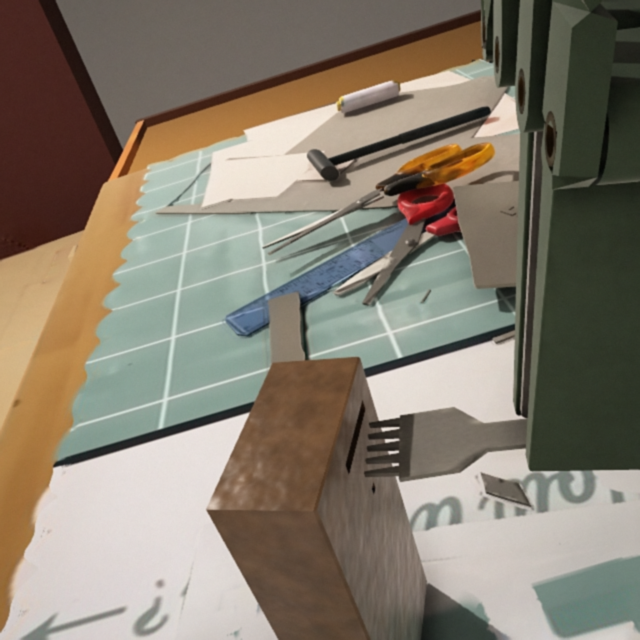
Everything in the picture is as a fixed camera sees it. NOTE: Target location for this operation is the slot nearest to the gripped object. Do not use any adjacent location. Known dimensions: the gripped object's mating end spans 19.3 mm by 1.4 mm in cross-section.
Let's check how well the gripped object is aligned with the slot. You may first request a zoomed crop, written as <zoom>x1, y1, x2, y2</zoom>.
<zoom>280, 330, 550, 600</zoom>
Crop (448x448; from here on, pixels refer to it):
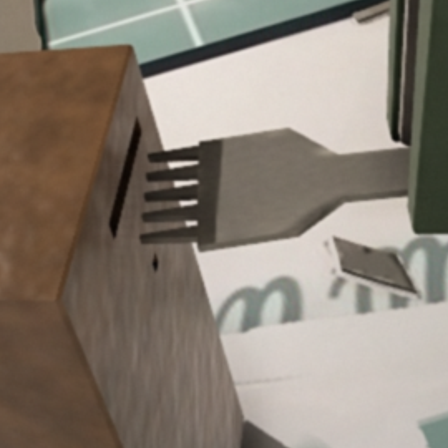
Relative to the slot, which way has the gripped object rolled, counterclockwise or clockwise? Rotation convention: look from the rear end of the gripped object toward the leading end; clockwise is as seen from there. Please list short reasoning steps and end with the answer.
Across its leading end, its midline runs from (140, 242) to (144, 156)
Matched to the slot, that would run from (139, 240) to (144, 158)
So it's rolled about 3° counterclockwise
So: Counterclockwise
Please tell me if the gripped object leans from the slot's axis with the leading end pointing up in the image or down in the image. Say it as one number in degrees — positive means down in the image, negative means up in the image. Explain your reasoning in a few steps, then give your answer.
Leading end at (142, 197)
30 mm back along its center line: (360, 174)
If it were straight, that would be at (361, 193)
The difference has a component of 19.4 px up in the image
At about 7.68 px/mm, that's 19.4 / 7.68 = 2.5 mm
Its rear end leans asin(2.5 / 30) = 5° that way, so its leading end points down in the image
So: 5
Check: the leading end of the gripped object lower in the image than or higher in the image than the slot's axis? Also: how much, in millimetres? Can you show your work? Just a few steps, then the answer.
Leading end at (142, 197), slot at (126, 174)
Gap along the axis ≈ 1.5 mm
Pushed straight in, it lands at (132, 197)
Its miss has a component of 23.1 px down in the image
Scale that way ≈ 7.24 px/mm
Offset = 23.1 / 7.24 = 3.2 mm
So: 3.2 mm lower
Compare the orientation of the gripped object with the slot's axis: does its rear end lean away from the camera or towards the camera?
Away
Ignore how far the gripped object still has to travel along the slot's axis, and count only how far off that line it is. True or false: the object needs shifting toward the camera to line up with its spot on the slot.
True
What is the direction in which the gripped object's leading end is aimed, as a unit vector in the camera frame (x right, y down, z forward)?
[-0.96, 0.15, 0.23]
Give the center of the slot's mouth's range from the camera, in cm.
14.9 cm
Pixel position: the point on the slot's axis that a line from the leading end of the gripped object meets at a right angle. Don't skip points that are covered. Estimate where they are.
(136, 174)
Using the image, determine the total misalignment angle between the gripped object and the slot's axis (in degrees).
8
